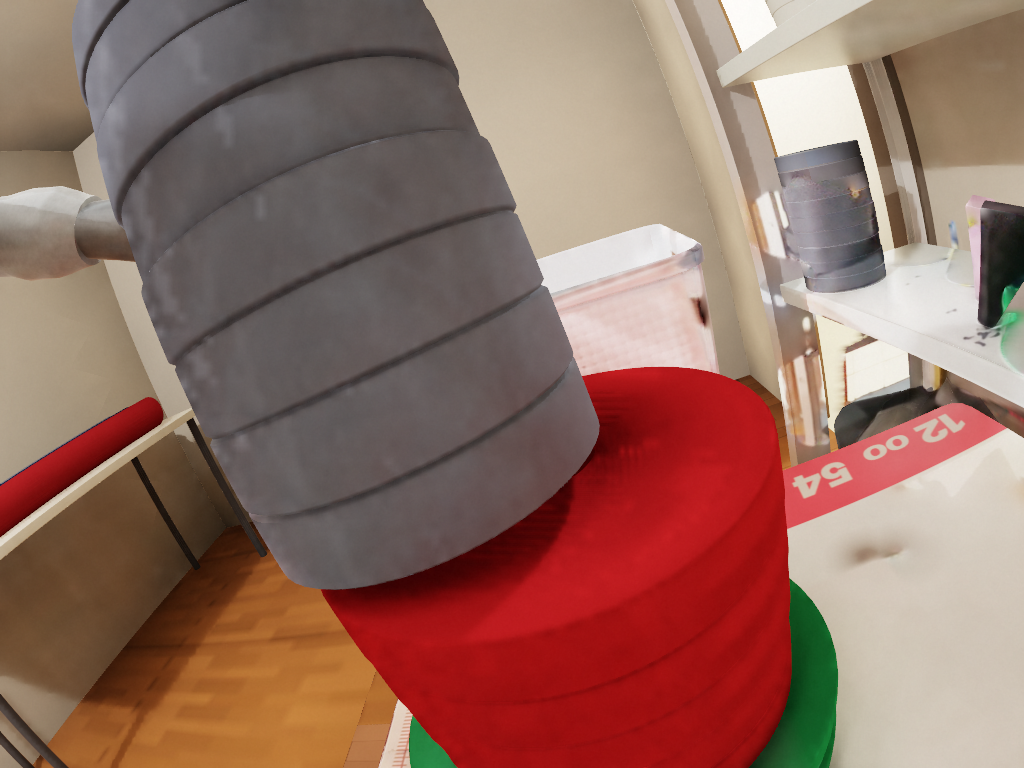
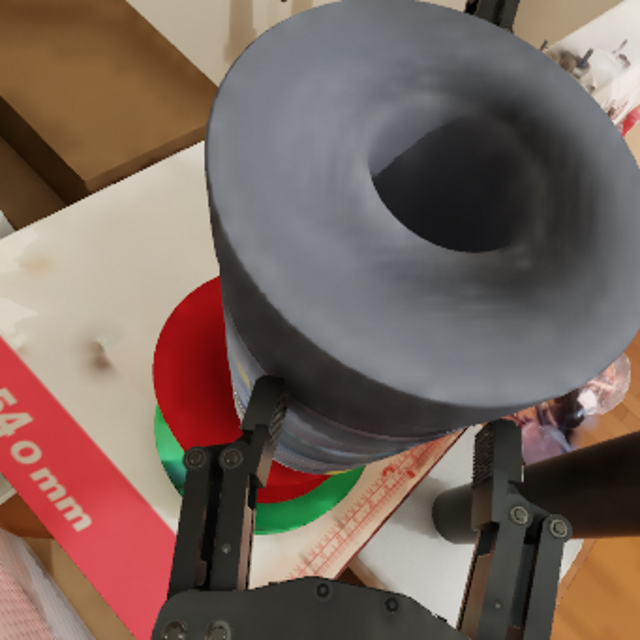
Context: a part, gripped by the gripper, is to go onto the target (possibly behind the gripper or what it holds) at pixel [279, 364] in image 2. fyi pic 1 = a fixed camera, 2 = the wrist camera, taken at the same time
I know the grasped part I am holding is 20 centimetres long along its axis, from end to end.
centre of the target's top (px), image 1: (531, 463)
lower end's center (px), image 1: (435, 483)
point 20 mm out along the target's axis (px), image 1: (513, 414)
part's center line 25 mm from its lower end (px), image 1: (404, 421)
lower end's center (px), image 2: (322, 386)
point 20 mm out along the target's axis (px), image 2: (282, 353)
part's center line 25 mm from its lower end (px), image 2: (329, 375)
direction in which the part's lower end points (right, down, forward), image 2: [-0.20, 0.27, 0.94]
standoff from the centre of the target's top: 6.9 mm
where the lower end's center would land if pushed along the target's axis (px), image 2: (320, 390)
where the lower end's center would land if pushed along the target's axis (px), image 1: (442, 499)
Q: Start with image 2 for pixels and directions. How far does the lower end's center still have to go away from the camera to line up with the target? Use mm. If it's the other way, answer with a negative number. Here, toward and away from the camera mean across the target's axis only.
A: +7.9
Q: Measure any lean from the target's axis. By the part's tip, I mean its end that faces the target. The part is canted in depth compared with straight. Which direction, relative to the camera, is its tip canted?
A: Away from the camera
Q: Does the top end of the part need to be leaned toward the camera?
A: No
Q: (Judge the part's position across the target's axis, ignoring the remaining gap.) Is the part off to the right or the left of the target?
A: It's off to the right.
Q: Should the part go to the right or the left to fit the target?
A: It should go to the left.
